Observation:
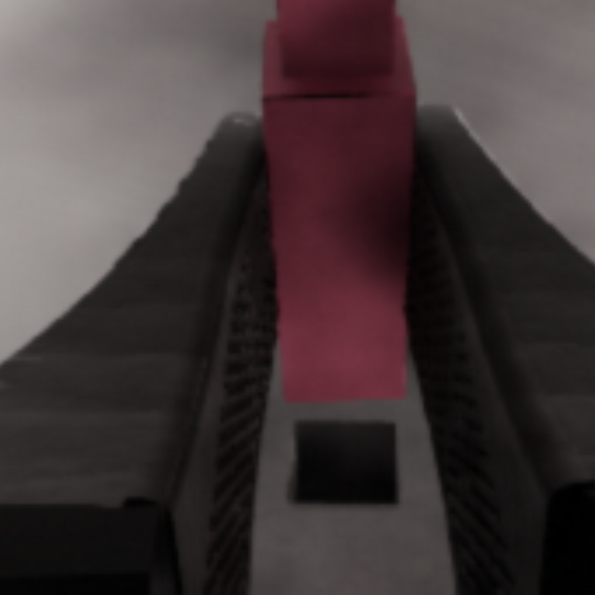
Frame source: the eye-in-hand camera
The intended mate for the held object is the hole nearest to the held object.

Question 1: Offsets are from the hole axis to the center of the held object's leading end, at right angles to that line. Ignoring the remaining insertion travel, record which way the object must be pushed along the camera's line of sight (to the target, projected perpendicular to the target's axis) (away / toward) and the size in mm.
Away, 7.5 mm
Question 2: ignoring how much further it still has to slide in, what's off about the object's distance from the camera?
it's too close
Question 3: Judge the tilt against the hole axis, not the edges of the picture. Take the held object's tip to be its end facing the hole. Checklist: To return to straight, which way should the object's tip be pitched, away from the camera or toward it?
The tip should be pitched 9° toward the camera.
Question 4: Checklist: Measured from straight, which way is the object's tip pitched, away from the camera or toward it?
The tip is pitched 9° away from the camera.
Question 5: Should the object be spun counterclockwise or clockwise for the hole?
Clockwise
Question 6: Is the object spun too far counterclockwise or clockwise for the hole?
Counterclockwise
